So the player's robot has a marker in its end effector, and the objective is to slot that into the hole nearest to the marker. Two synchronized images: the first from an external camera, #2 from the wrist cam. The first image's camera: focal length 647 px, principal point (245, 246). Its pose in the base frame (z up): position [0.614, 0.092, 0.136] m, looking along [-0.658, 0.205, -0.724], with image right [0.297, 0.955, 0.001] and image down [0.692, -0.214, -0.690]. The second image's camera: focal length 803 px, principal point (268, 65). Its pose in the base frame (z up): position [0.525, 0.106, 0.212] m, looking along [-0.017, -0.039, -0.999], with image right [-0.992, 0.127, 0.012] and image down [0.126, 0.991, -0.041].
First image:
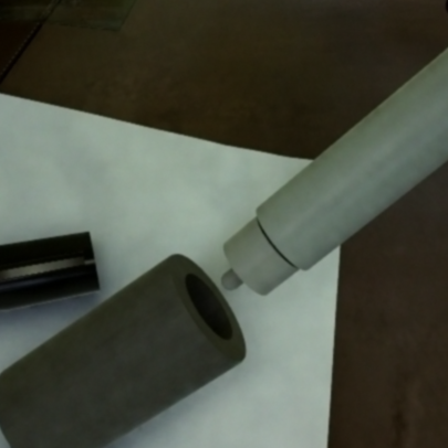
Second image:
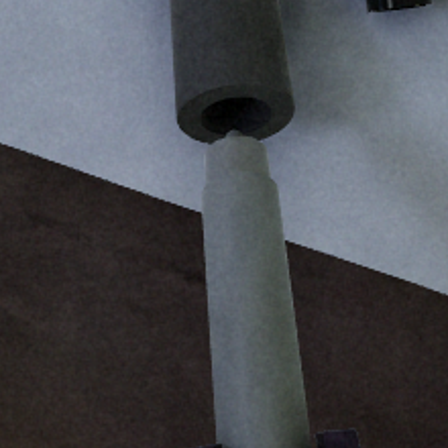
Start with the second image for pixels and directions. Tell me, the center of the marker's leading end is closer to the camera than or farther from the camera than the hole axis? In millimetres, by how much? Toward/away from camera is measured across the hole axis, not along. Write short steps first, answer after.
The second image: leading end at (233, 131), hole at (236, 116)
The first image: leading end at (223, 286), hole at (209, 306)
Let g be the gap along the axis, d the offset away from the second image's camera, and s the offset to the right in the second image
s ≈ -0.9 mm
In the second image it looks 3.2 mm out along the axis: 0.86 g + 0.51 d = 3.2
In the first image it looks -1.8 mm across the axis (down is positive): 0.67 d - 0.75 s = -1.8
Solving: g = 5.9 mm, d = -3.7 mm
Final answer: closer, 3.7 mm
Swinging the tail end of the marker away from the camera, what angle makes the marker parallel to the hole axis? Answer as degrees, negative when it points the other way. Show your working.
If it were straight, the marker would be seen about 60° from end-on
It's seen about 52° from end-on
Its tail end leans 60 - 52 = 8° closer to the camera, so its leading end points farther from the camera
Final answer: 8
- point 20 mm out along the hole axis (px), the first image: (286, 255)
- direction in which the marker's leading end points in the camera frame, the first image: [-0.74, 0.60, 0.31]
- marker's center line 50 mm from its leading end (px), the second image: (254, 353)
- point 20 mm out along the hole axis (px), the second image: (244, 196)
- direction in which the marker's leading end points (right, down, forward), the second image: [-0.10, -0.74, 0.67]
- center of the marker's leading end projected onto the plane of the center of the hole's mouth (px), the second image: (231, 108)
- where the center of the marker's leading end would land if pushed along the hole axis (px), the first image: (200, 301)
